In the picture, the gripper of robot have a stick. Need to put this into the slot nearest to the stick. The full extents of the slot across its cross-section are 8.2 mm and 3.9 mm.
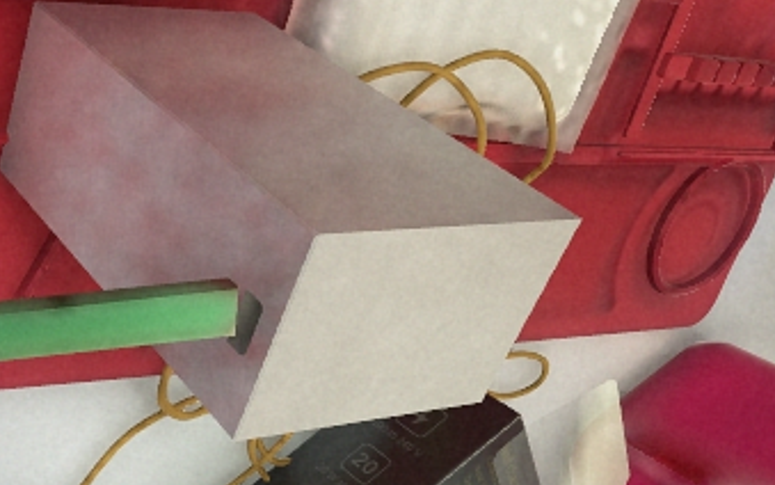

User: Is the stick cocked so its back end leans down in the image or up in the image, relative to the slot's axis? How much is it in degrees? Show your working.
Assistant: Leading end at [237, 309]
30 mm back along its center line: [14, 332]
If it were straight, that would be at [14, 331]
The difference has a component of 1.7 px down in the image
At about 9.31 px/mm, that's 1.7 / 9.31 = 0.2 mm
Its back end leans asin(0.2 / 30) = 0° that way
Answer: 0°
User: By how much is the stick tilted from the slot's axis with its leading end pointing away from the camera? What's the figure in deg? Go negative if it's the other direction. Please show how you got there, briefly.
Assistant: Leading end at [237, 309]
30 mm back along its center line: [14, 332]
If it were straight, that would be at [14, 331]
The difference has a component of 0.0 px towards the camera
At about 4.19 px/mm, that's 0.0 / 4.19 = 0.0 mm
Its back end leans asin(0.0 / 30) = 0° that way
Answer: 0
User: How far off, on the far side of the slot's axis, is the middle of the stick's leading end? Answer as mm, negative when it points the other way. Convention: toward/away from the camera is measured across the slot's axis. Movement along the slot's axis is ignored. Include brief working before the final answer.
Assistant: Leading end at [237, 309], slot at [245, 324]
Gap along the axis ≈ 5.3 mm
Pushed straight in, it lands at [272, 306]
Its miss has a component of 28.6 px towards the camera
Scale that way ≈ 5.28 px/mm
Offset = 28.6 / 5.28 = 5.4 mm
Answer: -5.4
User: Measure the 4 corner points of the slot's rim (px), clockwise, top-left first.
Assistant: [246, 288], [264, 305], [243, 359], [226, 341]
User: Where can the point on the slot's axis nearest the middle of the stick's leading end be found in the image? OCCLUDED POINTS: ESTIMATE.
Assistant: [211, 327]
